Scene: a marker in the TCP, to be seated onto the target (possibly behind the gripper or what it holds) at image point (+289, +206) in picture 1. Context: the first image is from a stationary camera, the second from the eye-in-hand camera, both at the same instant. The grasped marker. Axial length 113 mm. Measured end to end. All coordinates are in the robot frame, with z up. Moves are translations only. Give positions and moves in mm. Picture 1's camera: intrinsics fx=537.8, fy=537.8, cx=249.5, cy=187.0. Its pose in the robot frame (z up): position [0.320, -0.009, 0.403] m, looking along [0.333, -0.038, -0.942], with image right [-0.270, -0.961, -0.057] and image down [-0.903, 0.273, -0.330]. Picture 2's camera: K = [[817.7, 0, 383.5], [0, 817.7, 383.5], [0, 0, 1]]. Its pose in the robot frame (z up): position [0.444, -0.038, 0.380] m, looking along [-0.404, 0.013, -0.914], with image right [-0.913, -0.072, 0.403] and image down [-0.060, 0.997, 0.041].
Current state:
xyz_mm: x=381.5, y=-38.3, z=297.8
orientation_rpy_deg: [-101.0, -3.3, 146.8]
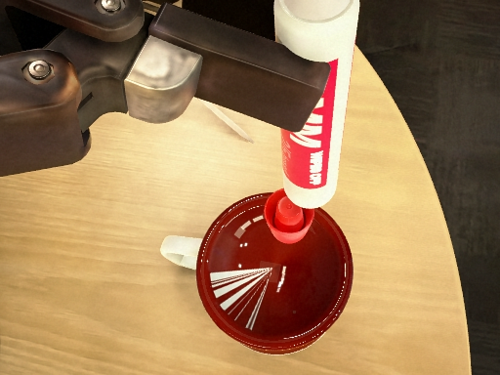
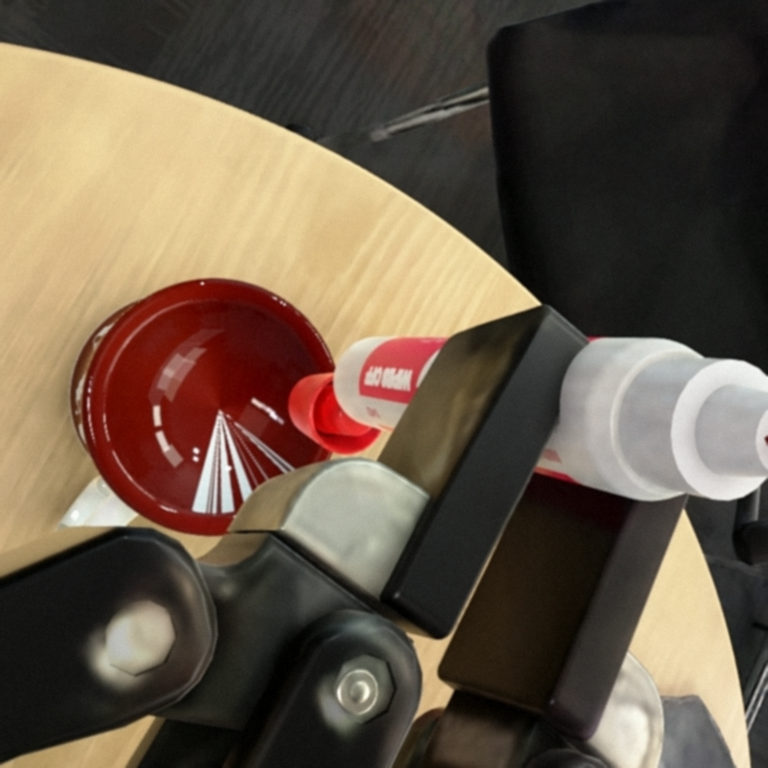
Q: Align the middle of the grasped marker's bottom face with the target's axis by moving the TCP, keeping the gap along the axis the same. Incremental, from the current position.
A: x=-1.8, y=7.9, z=0.0
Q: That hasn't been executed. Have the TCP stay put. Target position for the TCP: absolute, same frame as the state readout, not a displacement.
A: x=381.5, y=-38.3, z=297.8
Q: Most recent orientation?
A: [-101.0, -3.3, 146.8]
